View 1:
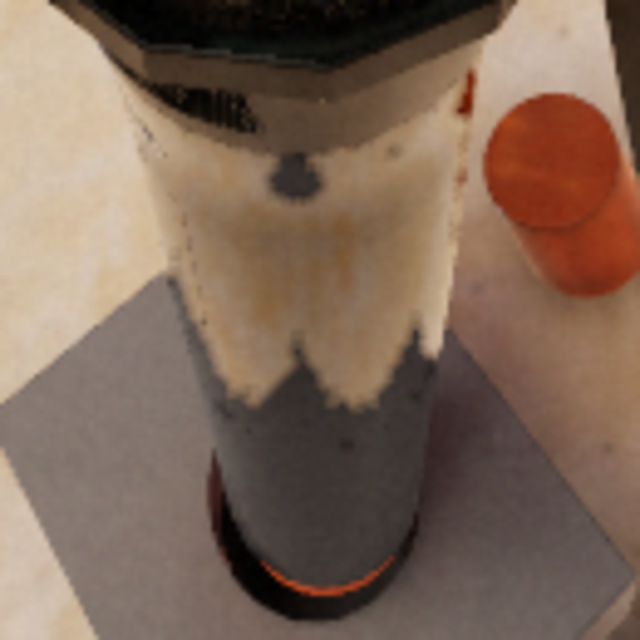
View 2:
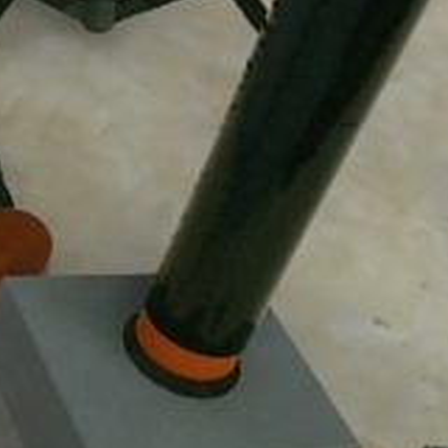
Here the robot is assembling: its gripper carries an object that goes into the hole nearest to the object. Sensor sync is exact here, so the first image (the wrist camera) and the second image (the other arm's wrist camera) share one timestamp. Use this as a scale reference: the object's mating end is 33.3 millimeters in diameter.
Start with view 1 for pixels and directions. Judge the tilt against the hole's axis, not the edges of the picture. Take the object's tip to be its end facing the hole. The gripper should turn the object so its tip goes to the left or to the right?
So the tip goes to the right.
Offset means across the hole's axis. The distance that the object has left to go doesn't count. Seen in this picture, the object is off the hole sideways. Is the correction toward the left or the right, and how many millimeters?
Toward the left, 1.7 mm
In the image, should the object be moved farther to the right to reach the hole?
No
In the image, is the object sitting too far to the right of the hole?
Yes
